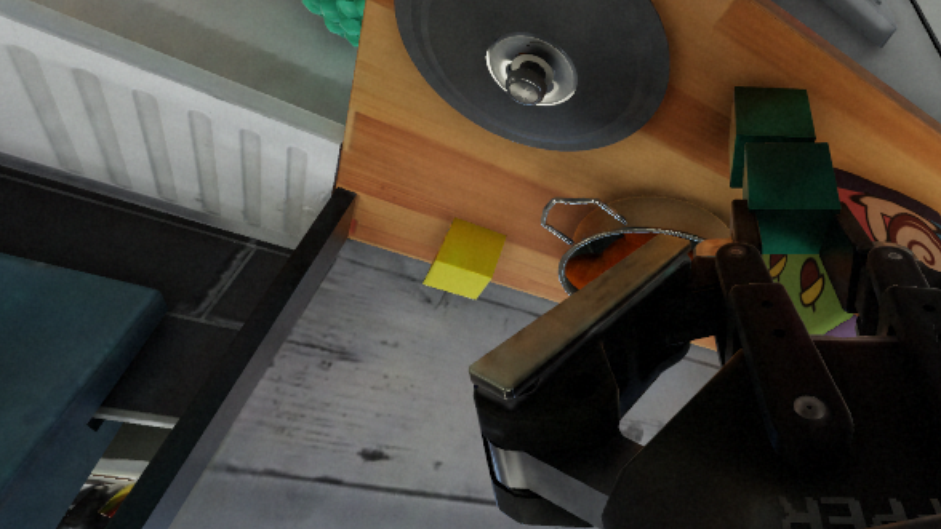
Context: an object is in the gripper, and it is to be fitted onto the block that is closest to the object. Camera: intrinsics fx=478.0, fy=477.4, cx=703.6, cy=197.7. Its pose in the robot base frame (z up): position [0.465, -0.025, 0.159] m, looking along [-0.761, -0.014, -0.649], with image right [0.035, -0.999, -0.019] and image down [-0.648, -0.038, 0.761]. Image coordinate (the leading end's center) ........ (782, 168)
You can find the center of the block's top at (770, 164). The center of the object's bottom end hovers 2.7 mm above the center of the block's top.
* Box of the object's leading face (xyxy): [742, 141, 828, 191]
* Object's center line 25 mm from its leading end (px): (788, 223)
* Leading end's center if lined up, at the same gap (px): (771, 169)
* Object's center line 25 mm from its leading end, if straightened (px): (788, 220)
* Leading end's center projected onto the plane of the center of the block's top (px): (781, 163)

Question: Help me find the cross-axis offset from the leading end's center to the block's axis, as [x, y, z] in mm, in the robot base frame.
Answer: [-0.9, 4.2, 0.0]

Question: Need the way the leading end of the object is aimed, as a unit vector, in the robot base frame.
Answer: [0.07, 0.01, -1.00]

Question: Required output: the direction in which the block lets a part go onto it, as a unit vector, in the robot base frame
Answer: [0.00, 0.00, -1.00]

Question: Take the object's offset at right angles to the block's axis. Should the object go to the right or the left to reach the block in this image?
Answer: The left

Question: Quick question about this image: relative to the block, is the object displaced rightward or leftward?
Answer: It's displaced rightward.

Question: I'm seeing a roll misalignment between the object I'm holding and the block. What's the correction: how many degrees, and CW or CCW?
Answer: 3° CW

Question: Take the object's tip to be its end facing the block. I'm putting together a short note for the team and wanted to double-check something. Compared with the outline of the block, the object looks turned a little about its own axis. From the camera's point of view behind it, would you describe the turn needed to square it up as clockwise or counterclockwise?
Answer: Clockwise

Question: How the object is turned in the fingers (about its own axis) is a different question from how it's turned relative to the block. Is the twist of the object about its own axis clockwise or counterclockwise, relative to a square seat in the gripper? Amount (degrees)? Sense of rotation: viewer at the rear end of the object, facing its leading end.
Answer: Counterclockwise, 2 deg

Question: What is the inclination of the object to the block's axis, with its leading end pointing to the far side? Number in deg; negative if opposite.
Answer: -4
